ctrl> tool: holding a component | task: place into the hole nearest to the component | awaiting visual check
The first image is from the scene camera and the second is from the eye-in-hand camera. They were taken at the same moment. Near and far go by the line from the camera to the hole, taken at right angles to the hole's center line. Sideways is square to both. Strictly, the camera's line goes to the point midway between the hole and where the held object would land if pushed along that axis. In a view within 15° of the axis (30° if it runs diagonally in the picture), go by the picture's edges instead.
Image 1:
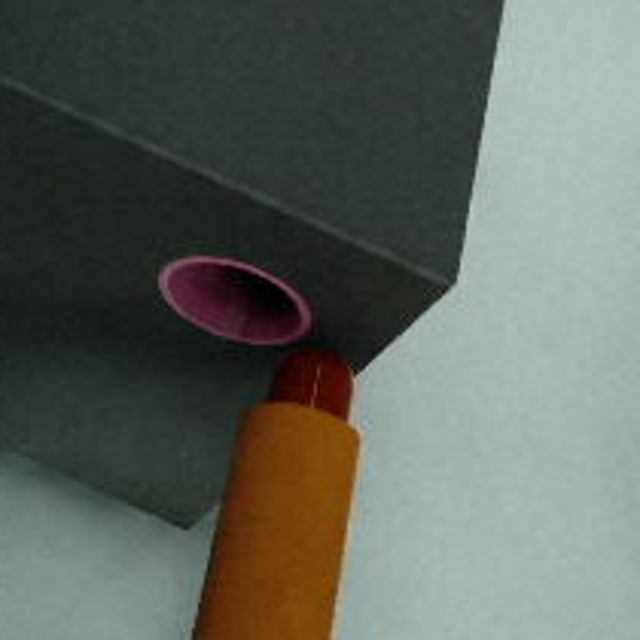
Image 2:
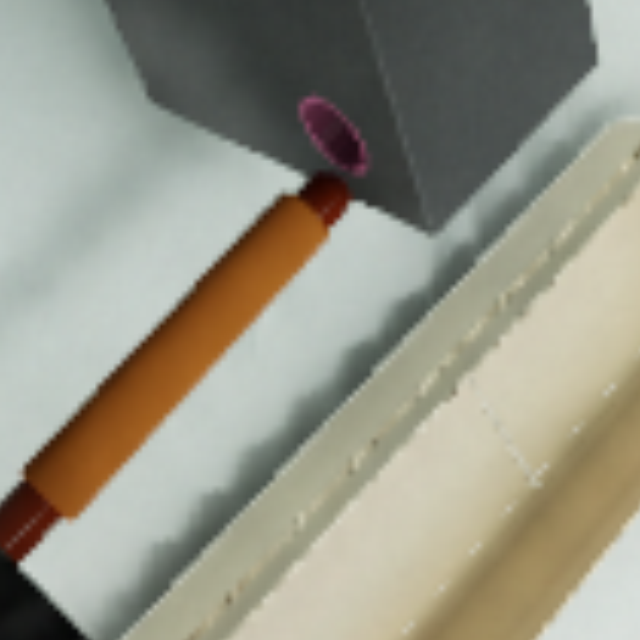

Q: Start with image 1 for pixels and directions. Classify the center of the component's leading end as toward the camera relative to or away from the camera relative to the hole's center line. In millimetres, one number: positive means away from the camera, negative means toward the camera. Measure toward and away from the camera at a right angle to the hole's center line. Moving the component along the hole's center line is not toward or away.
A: 3.5

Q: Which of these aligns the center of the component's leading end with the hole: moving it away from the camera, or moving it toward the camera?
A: Toward

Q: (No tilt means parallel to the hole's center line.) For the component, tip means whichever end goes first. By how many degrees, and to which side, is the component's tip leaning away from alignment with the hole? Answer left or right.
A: 2 degrees, left

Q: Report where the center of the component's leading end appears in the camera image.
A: (317, 359)

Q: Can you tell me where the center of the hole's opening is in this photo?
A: (233, 302)

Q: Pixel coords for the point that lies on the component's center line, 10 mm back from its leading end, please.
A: (298, 455)

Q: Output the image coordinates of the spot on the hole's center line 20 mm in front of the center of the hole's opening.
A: (174, 498)

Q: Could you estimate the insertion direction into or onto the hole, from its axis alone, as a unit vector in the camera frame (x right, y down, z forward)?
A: [0.33, -0.74, 0.59]

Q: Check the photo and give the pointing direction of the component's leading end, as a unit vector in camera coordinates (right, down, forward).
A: [0.30, -0.74, 0.60]

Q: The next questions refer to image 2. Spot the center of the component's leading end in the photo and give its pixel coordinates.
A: (338, 182)

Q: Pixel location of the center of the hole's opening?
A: (333, 135)

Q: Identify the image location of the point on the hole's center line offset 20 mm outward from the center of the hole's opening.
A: (236, 230)

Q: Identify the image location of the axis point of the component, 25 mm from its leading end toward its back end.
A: (223, 305)

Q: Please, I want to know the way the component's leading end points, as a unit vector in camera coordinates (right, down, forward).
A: [0.66, -0.65, 0.38]

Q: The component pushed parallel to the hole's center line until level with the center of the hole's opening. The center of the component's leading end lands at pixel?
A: (343, 177)

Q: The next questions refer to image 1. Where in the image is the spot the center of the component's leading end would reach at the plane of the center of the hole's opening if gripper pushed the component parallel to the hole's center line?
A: (319, 349)

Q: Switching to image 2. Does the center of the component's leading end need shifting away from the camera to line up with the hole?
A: No

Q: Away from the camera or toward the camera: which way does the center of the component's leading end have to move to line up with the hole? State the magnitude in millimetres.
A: Toward, 7.4 mm
